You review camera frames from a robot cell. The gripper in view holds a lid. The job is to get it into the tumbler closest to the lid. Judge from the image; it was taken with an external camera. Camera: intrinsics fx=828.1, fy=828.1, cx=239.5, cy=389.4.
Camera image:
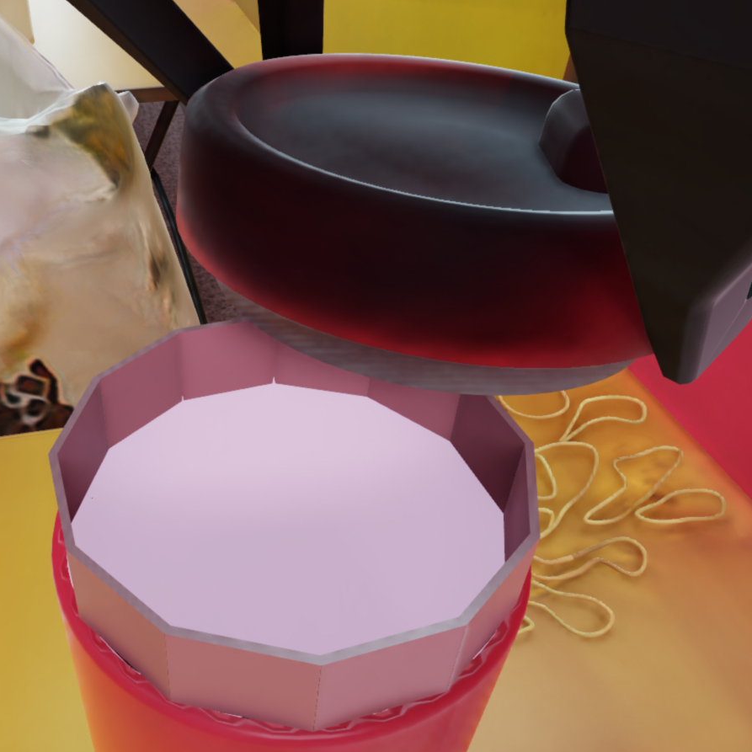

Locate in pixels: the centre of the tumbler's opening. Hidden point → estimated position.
(293, 449)
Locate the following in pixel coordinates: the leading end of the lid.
(425, 276)
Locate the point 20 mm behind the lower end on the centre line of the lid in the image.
(452, 162)
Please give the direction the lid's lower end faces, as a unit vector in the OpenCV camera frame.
[-0.09, 0.82, 0.56]
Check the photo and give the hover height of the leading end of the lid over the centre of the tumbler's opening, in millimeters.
17.4 mm
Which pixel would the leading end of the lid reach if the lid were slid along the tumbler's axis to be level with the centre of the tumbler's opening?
(411, 359)
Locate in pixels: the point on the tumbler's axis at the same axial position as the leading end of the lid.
(298, 362)
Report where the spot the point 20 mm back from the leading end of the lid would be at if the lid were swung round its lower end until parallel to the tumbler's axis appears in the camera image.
(443, 165)
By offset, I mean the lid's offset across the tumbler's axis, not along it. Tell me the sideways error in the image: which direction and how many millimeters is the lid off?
Right, 18.1 mm
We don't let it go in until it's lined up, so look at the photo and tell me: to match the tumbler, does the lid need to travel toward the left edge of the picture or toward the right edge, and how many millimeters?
Toward the left edge, 18.1 mm
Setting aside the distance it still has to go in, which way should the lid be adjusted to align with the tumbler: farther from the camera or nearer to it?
Nearer
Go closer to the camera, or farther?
Closer.
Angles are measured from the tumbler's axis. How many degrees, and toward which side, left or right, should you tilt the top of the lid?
4 degrees, left
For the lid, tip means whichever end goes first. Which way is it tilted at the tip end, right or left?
left
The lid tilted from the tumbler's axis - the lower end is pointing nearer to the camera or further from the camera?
nearer
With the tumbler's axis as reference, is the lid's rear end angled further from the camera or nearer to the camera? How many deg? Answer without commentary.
further, 5 degrees
